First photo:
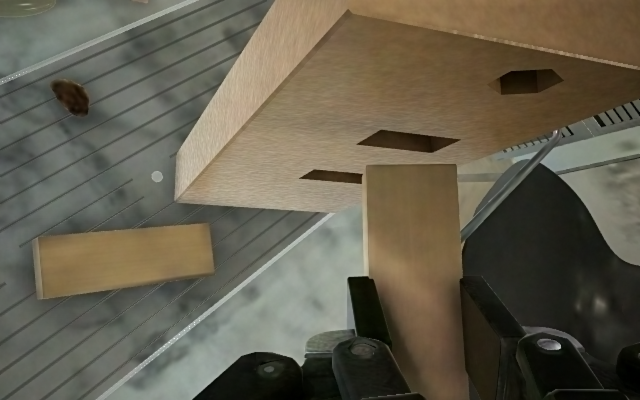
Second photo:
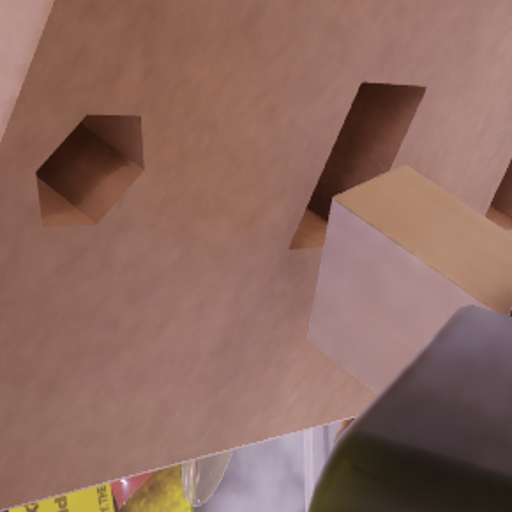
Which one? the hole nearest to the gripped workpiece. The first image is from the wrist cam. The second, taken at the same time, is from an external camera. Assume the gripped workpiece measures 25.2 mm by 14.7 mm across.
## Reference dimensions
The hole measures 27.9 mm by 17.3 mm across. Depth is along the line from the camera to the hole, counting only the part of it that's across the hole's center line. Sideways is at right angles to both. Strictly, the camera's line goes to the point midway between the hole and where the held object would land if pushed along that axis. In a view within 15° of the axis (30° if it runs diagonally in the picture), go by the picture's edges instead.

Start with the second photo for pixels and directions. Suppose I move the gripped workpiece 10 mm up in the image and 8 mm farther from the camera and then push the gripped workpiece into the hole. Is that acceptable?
Not yet. Twist the gripped workpiece 20 degrees clockwise, as seen from its rear end. Then make that move, and guide it straight in.
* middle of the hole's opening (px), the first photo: [408, 142]
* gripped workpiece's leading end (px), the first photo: [407, 170]
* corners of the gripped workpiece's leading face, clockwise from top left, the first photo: [366, 164], [457, 163], [445, 176], [361, 176]
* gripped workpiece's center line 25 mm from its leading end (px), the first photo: [410, 257]
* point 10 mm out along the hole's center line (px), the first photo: [408, 173]
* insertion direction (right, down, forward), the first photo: [0.00, -0.98, 0.18]
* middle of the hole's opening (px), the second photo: [358, 166]
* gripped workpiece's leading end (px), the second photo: [354, 251]
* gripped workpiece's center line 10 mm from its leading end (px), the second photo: [405, 288]
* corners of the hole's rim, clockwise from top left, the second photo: [361, 82], [427, 86], [356, 243], [287, 250]
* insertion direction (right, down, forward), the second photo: [-0.76, -0.47, 0.45]
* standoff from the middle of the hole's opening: 12 mm
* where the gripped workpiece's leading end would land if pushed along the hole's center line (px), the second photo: [295, 209]
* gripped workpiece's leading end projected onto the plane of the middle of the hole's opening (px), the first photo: [406, 129]
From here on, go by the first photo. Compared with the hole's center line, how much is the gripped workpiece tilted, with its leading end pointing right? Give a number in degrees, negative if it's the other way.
-1
